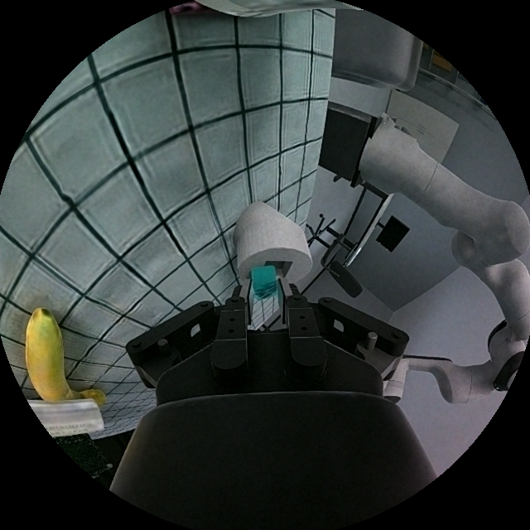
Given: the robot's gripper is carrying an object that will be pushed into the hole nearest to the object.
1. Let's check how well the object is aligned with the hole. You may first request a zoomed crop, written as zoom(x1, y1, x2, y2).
zoom(220, 230, 320, 330)
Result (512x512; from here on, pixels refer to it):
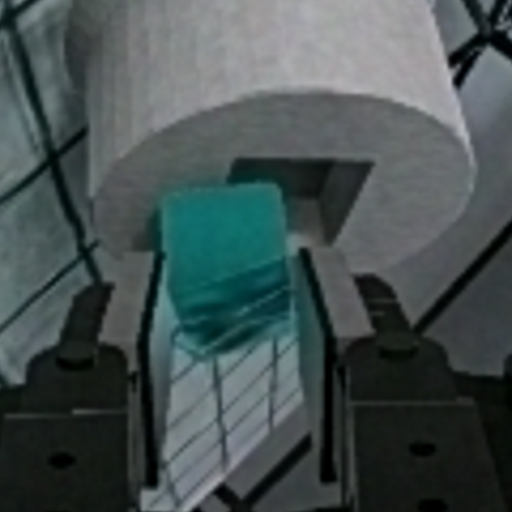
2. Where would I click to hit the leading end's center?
[228, 229]
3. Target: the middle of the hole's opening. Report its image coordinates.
[285, 210]
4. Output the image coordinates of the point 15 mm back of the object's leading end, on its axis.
[234, 304]
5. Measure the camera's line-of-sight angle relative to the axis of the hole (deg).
59
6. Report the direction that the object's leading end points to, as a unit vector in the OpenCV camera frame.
[-0.08, -0.82, 0.56]
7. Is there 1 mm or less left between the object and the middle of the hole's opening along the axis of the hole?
yes
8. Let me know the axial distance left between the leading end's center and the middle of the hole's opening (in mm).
0
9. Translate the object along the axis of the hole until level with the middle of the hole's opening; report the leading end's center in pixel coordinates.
[228, 227]
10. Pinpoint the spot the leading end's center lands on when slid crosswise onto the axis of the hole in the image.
[285, 212]
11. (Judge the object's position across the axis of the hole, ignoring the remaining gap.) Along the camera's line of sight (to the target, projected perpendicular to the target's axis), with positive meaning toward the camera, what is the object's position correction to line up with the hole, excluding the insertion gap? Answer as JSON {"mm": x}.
{"mm": 3}
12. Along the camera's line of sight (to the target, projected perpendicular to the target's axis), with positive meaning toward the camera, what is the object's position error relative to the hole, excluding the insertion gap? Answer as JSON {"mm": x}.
{"mm": -3}
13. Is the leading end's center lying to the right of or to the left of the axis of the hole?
left
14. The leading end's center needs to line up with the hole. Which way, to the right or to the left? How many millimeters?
10 mm right
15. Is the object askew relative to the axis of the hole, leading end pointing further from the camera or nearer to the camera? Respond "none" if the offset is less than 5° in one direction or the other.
none
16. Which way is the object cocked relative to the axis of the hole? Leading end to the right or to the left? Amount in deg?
1° right
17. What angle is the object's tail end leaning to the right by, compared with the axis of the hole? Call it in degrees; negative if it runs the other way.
-1
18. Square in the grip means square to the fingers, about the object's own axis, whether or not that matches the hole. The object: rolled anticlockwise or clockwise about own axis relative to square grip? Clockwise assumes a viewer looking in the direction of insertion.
anticlockwise
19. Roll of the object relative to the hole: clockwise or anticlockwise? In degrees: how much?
16° anticlockwise
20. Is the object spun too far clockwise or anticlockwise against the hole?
anticlockwise
